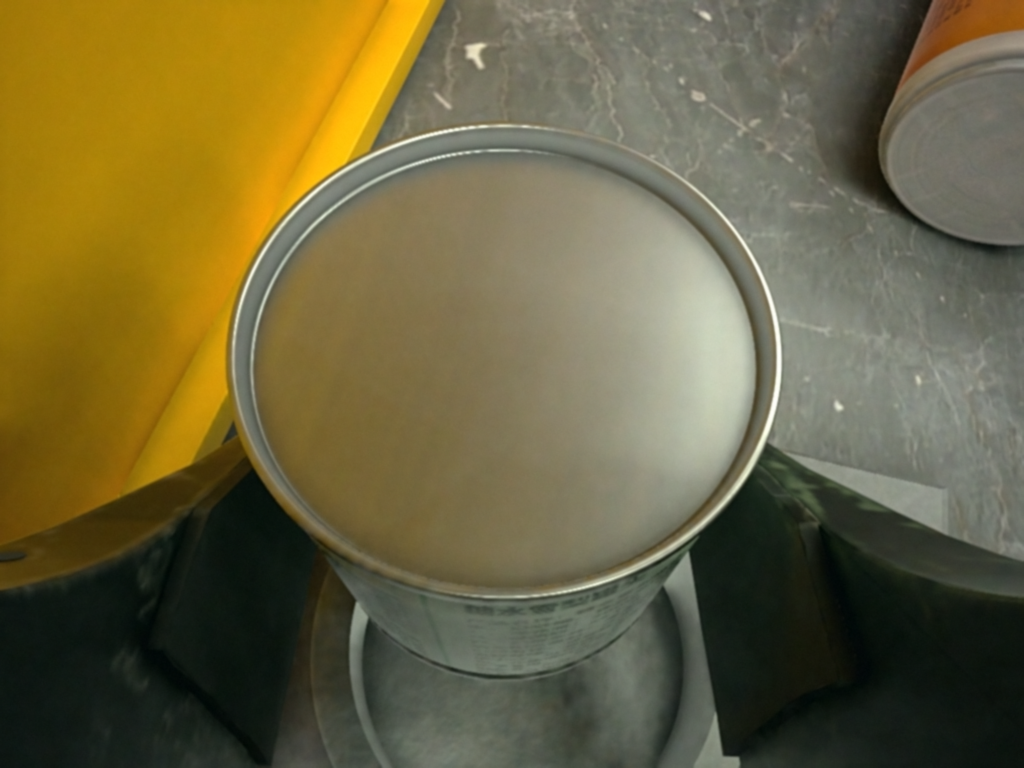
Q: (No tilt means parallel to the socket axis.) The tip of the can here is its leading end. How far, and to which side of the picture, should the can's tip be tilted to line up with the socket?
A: 4.3° to the left
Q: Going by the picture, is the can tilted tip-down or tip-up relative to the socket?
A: tip-down
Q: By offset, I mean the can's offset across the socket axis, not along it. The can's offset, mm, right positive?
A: -7.1 mm
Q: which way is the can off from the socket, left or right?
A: left
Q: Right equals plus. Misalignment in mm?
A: -7.1 mm
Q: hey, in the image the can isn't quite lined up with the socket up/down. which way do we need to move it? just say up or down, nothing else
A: down
